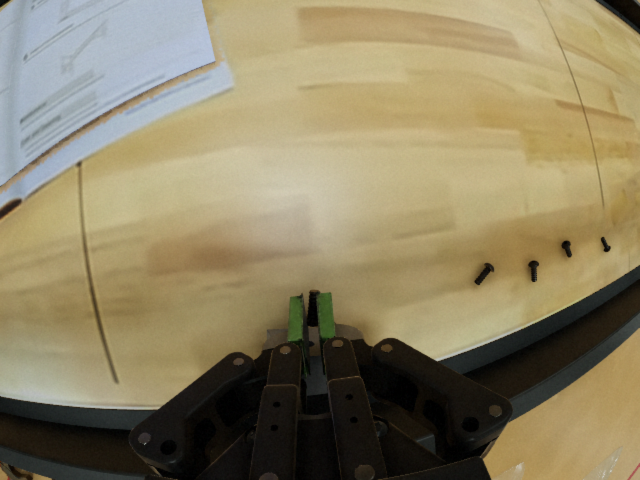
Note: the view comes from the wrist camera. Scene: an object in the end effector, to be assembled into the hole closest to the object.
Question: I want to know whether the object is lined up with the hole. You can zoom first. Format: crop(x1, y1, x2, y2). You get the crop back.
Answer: crop(260, 270, 360, 370)
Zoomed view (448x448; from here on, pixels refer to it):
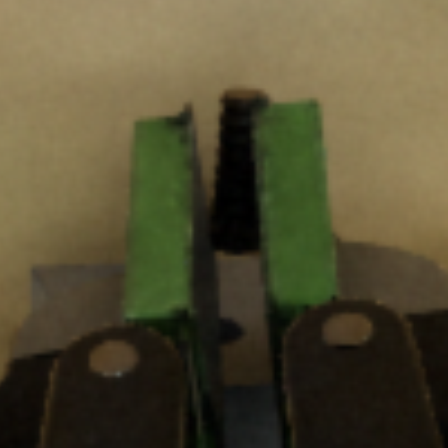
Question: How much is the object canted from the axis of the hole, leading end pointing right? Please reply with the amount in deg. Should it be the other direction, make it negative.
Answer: -2
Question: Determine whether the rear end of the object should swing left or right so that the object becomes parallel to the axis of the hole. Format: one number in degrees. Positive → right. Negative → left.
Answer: -2
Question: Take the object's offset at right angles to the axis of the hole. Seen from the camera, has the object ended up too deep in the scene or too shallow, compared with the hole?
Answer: Too shallow
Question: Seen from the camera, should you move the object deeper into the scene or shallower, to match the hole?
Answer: Deeper
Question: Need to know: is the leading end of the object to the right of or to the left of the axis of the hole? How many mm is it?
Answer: 4.2 mm right
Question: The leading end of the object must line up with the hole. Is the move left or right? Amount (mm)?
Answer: 4.2 mm left
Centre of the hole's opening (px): [195, 329]
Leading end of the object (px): [233, 246]
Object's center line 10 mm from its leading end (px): [239, 169]
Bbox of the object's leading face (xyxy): [194, 231, 271, 261]
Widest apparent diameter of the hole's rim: 98 px
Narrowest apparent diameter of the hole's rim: 33 px
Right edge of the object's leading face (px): [272, 249]
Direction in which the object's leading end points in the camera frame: [-0.08, 0.99, 0.11]
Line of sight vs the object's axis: 67 degrees
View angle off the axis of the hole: 70 degrees
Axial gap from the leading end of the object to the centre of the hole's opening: 13.6 mm
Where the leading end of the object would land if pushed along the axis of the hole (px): [228, 351]
